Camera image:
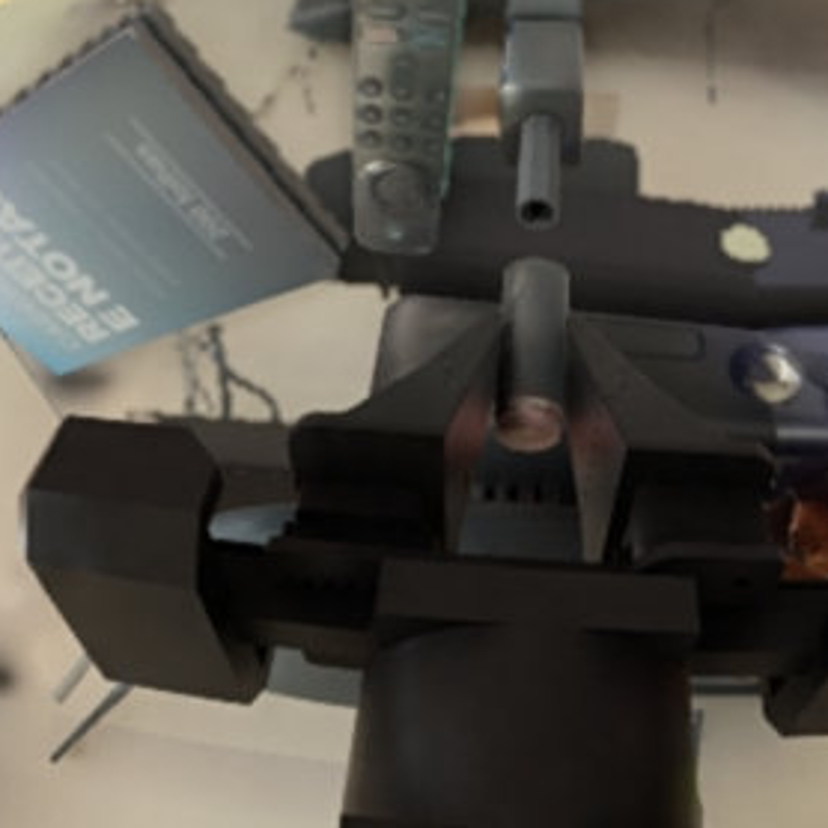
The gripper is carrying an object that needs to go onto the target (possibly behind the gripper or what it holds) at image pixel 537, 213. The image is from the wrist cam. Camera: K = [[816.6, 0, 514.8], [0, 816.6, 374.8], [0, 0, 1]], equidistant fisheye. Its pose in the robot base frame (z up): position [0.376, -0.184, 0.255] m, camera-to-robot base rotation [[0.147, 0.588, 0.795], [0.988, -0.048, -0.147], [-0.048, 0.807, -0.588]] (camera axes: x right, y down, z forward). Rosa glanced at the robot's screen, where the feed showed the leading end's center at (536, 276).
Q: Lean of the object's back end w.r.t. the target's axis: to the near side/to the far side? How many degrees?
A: far side, 7°
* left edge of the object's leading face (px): (504, 275)
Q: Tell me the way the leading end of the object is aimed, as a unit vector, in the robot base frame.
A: [-0.12, 0.03, -0.99]
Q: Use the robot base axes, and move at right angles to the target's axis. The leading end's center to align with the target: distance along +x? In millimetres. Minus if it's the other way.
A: -2
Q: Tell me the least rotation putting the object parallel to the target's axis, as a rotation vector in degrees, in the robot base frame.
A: [-2, -7, 0]
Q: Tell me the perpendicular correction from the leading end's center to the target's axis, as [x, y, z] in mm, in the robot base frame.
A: [-1.7, -0.2, 0.0]
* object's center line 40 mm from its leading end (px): (528, 411)
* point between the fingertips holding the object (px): (539, 325)
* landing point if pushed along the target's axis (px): (538, 217)
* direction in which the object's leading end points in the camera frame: [0.06, -0.87, 0.49]
